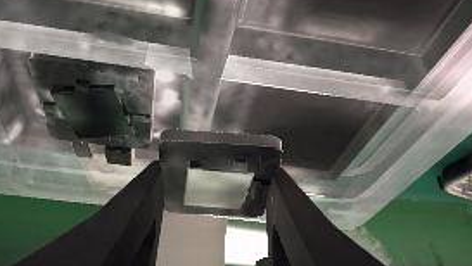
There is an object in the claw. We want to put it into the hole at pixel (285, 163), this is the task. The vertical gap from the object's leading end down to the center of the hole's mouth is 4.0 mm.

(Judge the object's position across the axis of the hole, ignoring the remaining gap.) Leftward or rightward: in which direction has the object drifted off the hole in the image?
Leftward

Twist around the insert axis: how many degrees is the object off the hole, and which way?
6°, counterclockwise

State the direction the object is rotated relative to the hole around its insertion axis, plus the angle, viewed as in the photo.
counterclockwise, 6°

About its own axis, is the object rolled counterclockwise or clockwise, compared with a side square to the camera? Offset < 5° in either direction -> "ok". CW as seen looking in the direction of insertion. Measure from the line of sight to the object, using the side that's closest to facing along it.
ok

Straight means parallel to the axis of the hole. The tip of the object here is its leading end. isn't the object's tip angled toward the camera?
no

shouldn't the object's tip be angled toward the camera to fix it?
yes

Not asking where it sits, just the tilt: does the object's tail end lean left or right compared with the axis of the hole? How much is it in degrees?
Right, 1°

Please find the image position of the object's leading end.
(217, 172)

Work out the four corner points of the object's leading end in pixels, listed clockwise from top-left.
(159, 127), (283, 135), (262, 207), (165, 202)

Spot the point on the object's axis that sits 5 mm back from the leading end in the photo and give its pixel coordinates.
(216, 190)

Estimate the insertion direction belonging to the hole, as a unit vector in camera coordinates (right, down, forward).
[0.03, -0.77, 0.64]

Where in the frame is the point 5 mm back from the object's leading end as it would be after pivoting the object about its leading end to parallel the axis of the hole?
(216, 190)

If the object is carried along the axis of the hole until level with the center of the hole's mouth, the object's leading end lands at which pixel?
(218, 159)
